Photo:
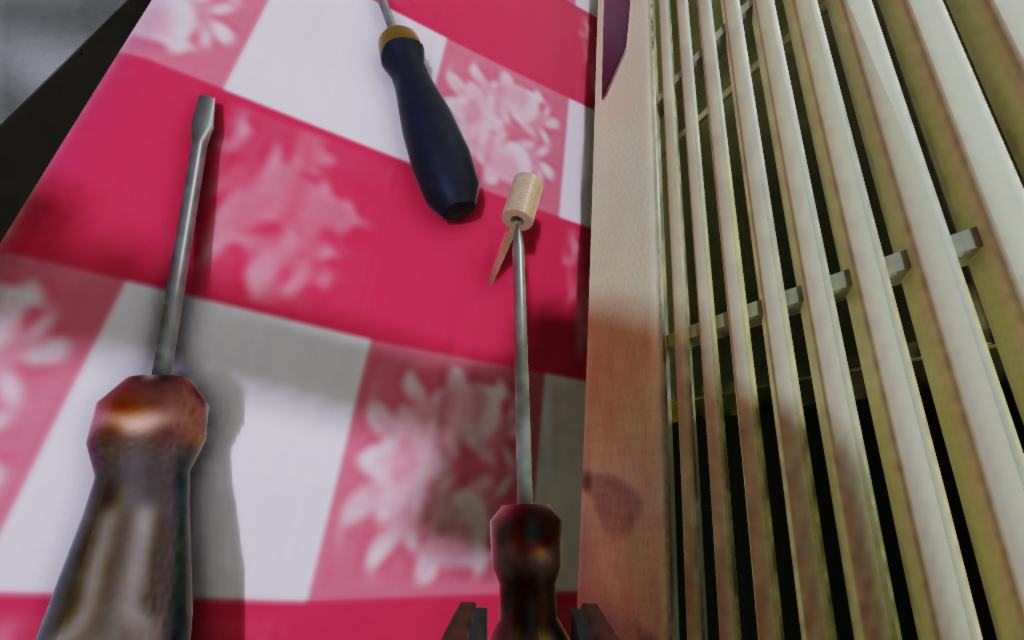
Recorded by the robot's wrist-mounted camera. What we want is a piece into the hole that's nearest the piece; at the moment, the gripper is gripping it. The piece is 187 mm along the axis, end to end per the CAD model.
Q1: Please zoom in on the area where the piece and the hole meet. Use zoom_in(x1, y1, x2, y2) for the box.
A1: zoom_in(450, 190, 550, 290)
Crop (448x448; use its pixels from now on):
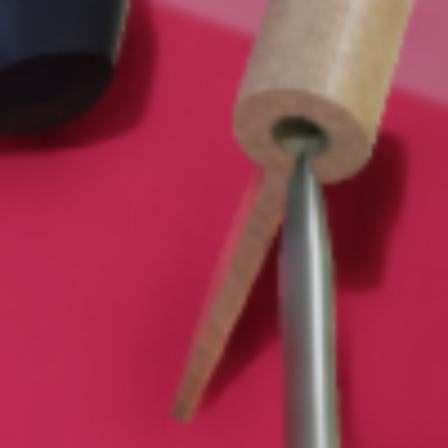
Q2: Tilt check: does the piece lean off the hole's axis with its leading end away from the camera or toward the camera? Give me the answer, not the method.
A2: away
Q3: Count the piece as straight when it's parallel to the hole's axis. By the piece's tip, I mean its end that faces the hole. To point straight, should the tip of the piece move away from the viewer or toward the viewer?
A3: toward
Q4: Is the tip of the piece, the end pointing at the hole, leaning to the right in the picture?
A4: No
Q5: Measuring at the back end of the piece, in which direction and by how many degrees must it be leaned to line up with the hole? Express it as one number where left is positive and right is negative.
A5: +14.3°
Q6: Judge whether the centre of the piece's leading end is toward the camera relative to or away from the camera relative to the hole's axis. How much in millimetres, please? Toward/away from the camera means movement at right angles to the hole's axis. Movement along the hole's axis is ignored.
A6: 1.8 mm away
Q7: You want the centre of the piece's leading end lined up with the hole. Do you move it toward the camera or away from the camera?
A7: toward
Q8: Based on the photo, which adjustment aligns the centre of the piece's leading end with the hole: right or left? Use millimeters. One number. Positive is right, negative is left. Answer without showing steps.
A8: -0.6
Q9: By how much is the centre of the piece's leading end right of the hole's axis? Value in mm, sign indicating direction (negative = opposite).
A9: 0.6
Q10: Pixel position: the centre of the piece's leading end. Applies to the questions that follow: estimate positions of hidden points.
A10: (302, 152)
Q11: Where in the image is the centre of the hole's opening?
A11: (300, 136)
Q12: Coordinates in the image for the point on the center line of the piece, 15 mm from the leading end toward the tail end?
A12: (306, 292)
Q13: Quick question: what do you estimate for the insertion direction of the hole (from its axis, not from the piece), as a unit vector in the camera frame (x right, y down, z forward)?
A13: [0.24, -0.88, 0.42]
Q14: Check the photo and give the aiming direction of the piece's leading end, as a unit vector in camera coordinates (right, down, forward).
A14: [-0.02, -0.90, 0.43]
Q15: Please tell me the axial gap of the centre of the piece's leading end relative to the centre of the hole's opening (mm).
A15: 0.2
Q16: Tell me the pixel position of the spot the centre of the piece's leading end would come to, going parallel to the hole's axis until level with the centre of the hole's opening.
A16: (303, 151)
